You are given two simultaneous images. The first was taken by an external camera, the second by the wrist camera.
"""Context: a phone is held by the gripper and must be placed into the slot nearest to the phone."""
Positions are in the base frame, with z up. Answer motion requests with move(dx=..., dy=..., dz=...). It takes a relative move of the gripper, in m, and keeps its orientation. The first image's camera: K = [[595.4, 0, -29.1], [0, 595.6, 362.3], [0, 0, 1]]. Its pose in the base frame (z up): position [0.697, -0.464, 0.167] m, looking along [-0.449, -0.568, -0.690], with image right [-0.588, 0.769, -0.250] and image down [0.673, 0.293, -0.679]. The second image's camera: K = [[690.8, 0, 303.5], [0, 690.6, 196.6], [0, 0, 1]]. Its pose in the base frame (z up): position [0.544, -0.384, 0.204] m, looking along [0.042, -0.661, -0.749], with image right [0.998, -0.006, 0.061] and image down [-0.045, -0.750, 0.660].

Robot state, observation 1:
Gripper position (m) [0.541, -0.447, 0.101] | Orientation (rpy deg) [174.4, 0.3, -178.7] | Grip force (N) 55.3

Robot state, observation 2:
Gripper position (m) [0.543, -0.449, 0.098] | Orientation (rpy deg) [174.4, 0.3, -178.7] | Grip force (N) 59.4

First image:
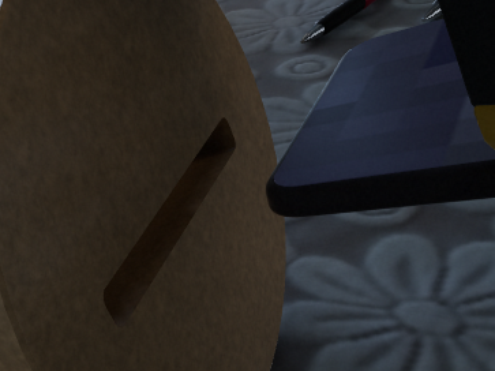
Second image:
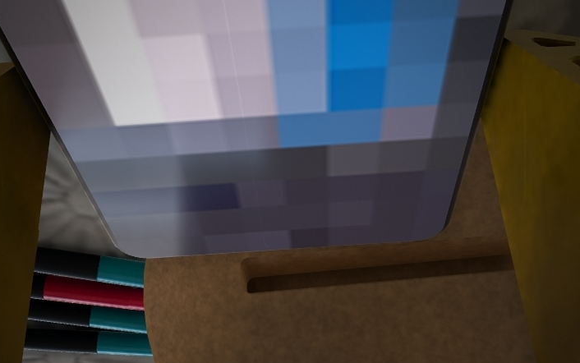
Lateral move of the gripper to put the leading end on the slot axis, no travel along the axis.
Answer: move(dx=0.027, dy=0.002, dz=-0.001)
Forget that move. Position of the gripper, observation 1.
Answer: [0.541, -0.447, 0.101]
